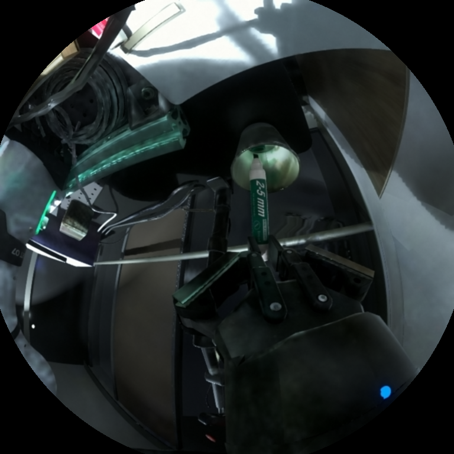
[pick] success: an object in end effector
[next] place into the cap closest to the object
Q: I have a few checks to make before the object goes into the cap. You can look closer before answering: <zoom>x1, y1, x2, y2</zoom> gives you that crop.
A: <zoom>210, 100, 310, 200</zoom>
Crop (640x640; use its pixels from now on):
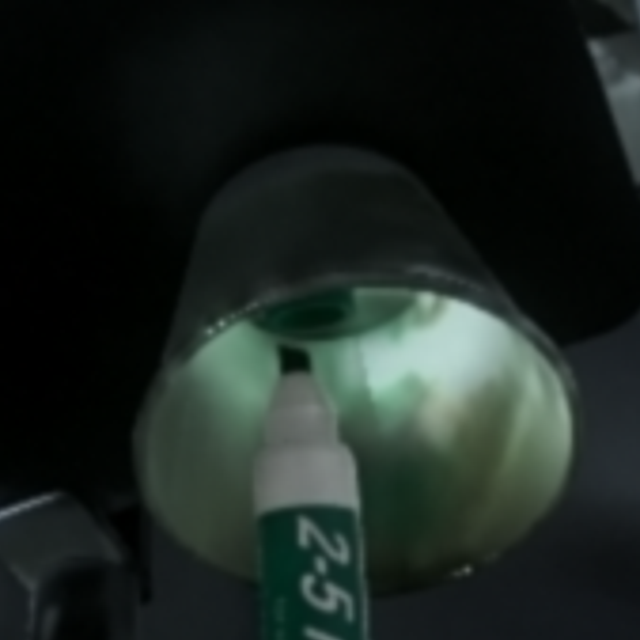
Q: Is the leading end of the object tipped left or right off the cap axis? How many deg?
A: right, 3.8 degrees
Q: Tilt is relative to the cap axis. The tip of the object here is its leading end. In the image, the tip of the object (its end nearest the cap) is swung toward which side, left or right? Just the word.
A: right
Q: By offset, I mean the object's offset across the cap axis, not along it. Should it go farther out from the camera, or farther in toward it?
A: Farther out from the camera, 4 mm.
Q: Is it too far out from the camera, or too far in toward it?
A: Too far in toward the camera, 4 mm.
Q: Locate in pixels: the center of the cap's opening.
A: (311, 318)
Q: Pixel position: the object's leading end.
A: (290, 345)
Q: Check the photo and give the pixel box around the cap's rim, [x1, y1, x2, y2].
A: [276, 306, 346, 330]
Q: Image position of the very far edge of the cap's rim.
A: (312, 329)
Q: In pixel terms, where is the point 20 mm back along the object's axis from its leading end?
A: (299, 455)
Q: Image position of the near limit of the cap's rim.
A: (309, 307)
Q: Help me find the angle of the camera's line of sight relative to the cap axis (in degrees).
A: 71.7 degrees
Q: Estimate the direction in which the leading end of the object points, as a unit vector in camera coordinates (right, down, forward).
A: [-0.04, -1.00, -0.03]
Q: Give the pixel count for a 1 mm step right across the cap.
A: 5.8
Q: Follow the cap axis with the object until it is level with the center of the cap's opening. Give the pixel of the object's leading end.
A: (284, 315)
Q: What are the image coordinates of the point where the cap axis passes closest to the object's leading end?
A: (316, 348)
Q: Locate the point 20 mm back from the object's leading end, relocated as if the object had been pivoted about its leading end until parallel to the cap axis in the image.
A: (307, 457)
